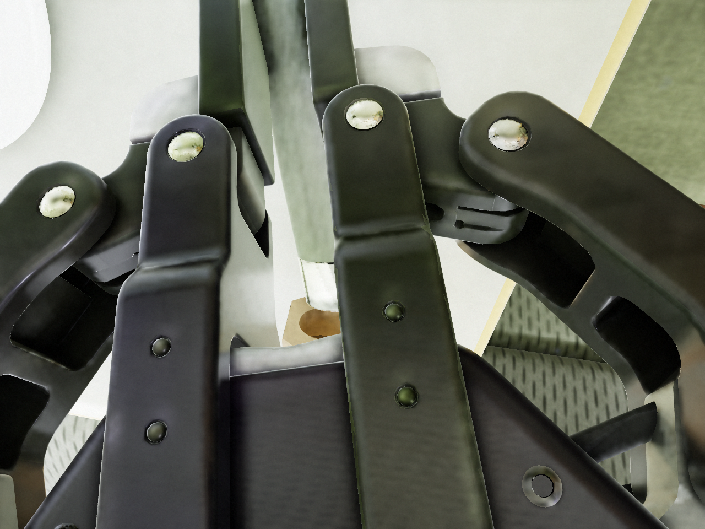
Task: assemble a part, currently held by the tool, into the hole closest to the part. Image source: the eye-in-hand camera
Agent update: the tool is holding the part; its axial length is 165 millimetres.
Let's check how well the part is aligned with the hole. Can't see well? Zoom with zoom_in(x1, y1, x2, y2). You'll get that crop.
zoom_in(140, 90, 470, 420)
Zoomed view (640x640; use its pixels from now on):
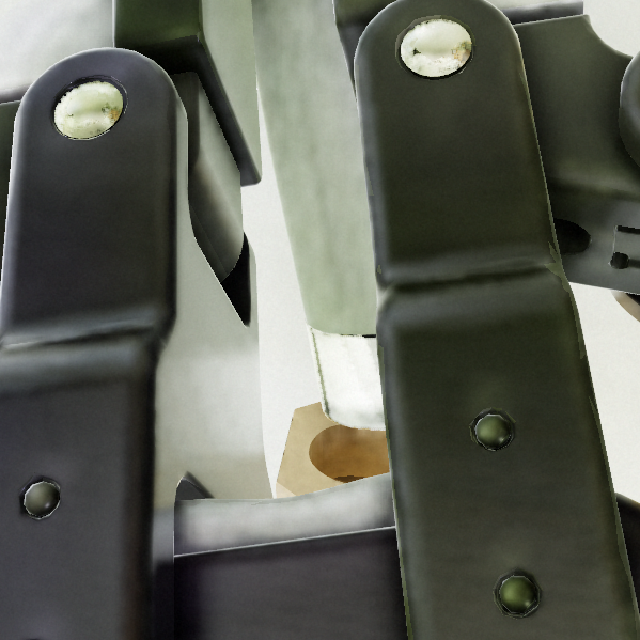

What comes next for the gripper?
Tilt the part's rear end 10° right and 14° to the near side, pivoting on its leading end. Shift the part 2.1 mm left and 3.4 mm to the far side. Then push it straight in.
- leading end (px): [379, 412]
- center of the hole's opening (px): [363, 454]
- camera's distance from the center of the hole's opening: 16.6 cm
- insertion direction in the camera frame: [-0.05, 0.66, 0.75]
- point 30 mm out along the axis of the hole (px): [368, 325]
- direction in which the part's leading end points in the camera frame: [0.12, 0.81, 0.57]
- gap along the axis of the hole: 15.4 mm
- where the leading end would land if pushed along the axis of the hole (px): [376, 473]
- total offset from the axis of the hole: 4.0 mm
